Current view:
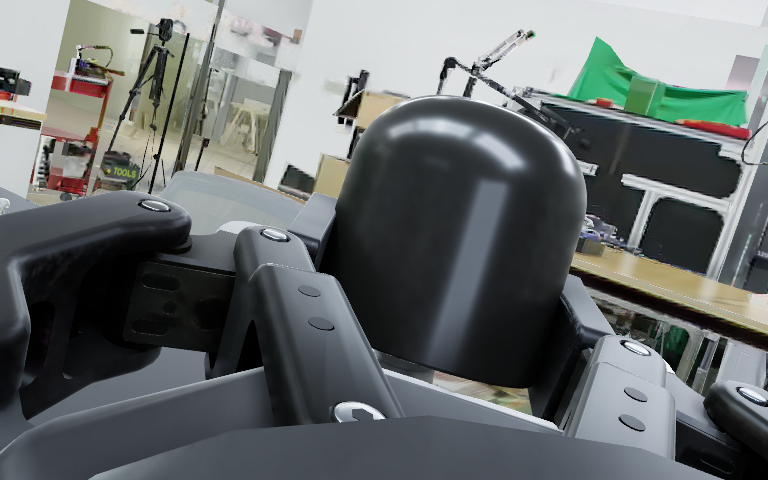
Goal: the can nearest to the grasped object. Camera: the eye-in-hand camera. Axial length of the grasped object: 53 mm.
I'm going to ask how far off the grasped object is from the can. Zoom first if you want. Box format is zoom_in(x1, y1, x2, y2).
zoom_in(230, 60, 650, 480)
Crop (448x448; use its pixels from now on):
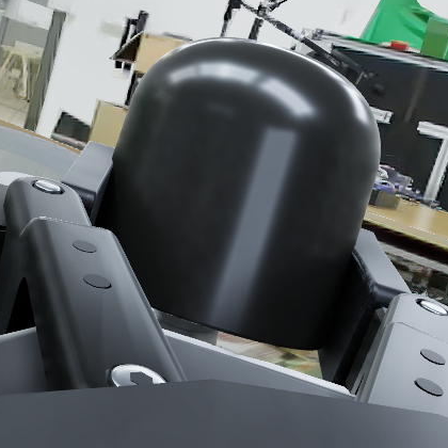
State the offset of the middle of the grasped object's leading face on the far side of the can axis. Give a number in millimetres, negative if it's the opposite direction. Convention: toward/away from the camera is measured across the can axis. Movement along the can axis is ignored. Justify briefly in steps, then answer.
Bottom at (198, 302), can at (181, 317)
Gap along the axis ≈ 5.0 mm
Pushed straight on, it lands at (192, 325)
Its miss has a component of 4.0 px towards the camera
Scale that way ≈ 1.43 px/mm
Offset = 4.0 / 1.43 = 2.8 mm
So: -2.8
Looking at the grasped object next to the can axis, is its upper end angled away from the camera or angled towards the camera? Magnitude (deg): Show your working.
If it were straight, the grasped object would be seen about 74° from end-on
It's seen about 82° from end-on
Its upper end leans 82 - 74 = 8° away from the camera, so its bottom points towards the camera
So: 8° away
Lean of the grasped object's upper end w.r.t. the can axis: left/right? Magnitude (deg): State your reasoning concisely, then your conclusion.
Bottom at (198, 302)
50 mm back along its center line: (273, 70)
If it were straight, that would be at (270, 65)
The difference has a component of 4.2 px right
At about 5.01 px/mm, that's 4.2 / 5.01 = 0.8 mm
Its upper end leans asin(0.8 / 50) = 1° that way, so its bottom points left
So: 1° right
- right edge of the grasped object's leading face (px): (322, 343)
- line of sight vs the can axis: 73°
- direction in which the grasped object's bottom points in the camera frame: [-0.30, 0.95, 0.01]
